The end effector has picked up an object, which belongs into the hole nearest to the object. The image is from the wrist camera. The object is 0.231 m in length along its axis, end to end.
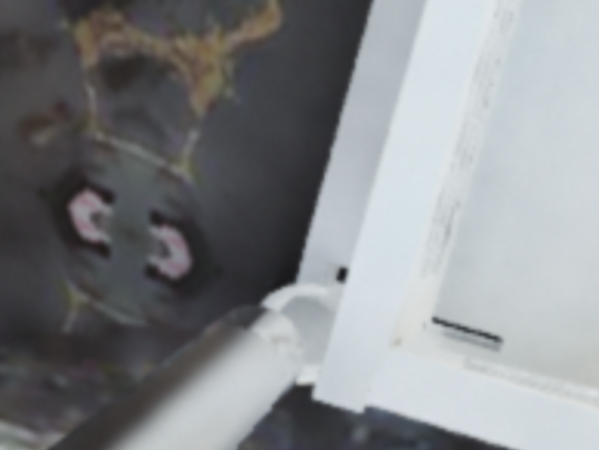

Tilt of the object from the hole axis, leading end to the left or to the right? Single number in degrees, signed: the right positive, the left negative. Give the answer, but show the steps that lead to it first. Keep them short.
Leading end at [254, 354]
50 mm back along its center line: [197, 408]
If it were straight, that would be at [210, 376]
The difference has a component of 12.9 px to the left
At about 7.42 px/mm, that's 12.9 / 7.42 = 1.7 mm
Its tail end leans asin(1.7 / 50) = 2° that way, so its leading end points to the right
So: 2

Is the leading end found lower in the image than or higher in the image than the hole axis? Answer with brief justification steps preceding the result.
Leading end at [254, 354], hole at [300, 334]
Gap along the axis ≈ 102.1 mm
Pushed straight in, it lands at [313, 325]
Its miss has a component of 9.6 px toward the top of the picture
Scale that way ≈ 4.89 px/mm
Offset = 9.6 / 4.89 = 2.0 mm
So: higher

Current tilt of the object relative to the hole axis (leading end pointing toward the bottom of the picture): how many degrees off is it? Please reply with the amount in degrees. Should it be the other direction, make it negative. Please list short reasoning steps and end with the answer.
Leading end at [254, 354]
50 mm back along its center line: [197, 408]
If it were straight, that would be at [210, 376]
The difference has a component of 32.7 px toward the bottom of the picture
At about 7.49 px/mm, that's 32.7 / 7.49 = 4.4 mm
Its tail end leans asin(4.4 / 50) = 5° that way, so its leading end points toward the top of the picture
So: -5
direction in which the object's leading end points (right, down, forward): [0.21, -0.06, 0.98]
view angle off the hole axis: 6°
